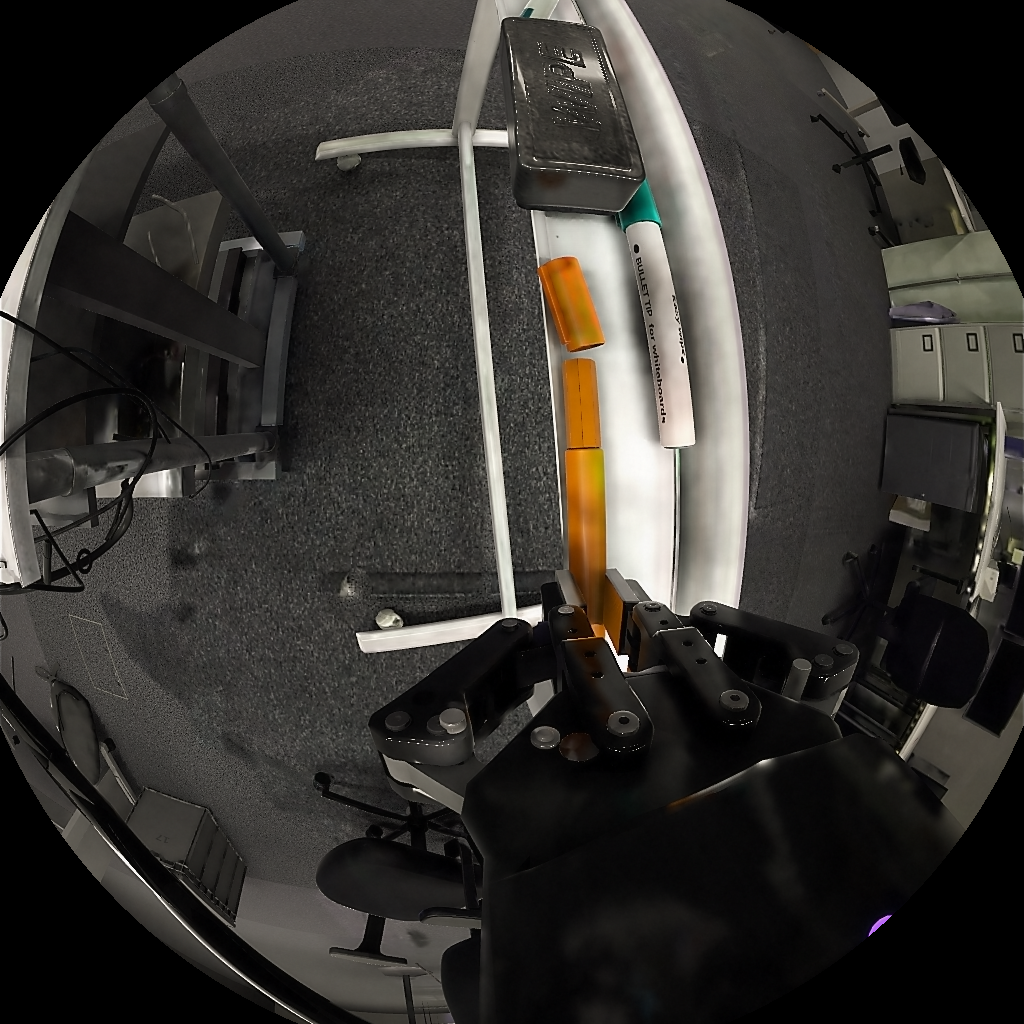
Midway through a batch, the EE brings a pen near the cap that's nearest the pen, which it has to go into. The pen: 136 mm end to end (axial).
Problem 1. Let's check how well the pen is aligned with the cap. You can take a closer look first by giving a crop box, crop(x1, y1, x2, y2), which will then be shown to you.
crop(510, 330, 650, 470)
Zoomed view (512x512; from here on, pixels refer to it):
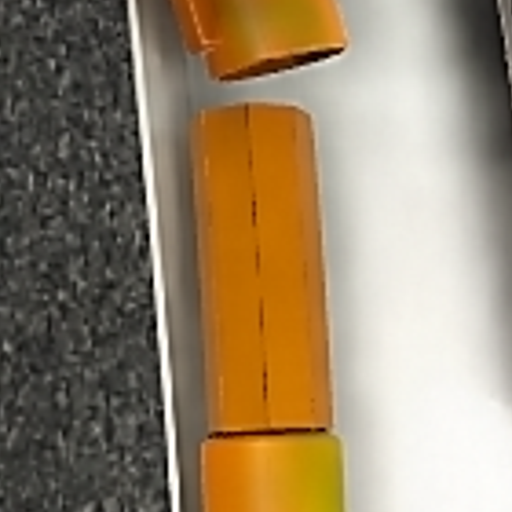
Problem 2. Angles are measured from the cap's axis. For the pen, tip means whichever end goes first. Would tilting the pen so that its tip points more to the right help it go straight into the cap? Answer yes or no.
no
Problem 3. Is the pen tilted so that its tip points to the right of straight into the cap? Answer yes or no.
yes
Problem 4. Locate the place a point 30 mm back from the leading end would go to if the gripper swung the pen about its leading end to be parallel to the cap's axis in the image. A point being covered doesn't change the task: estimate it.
(317, 374)
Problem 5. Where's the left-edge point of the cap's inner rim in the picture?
(216, 81)
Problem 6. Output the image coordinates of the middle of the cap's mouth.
(280, 64)
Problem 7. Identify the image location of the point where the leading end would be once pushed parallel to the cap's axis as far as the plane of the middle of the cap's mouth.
(238, 75)
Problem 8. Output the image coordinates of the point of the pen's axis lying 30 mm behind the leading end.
(268, 382)
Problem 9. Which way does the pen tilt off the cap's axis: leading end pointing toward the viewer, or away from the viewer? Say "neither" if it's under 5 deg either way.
Away
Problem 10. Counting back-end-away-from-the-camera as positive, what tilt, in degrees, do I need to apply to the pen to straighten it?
12 degrees
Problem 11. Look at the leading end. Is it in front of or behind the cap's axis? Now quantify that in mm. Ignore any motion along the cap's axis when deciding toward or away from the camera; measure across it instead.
Hard to tell from this view: somewhere between 4.0 mm in front and 14.0 mm behind. I'd look again from closer, or from another side.
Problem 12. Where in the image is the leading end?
(250, 119)
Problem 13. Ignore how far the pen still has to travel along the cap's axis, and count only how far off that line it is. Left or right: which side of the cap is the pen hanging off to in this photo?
left
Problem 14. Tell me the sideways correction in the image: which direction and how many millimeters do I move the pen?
Right, 4.9 mm
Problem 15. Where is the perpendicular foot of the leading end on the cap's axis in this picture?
(293, 108)
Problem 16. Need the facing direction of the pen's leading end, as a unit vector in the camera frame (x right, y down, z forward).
[-0.05, -0.99, -0.12]
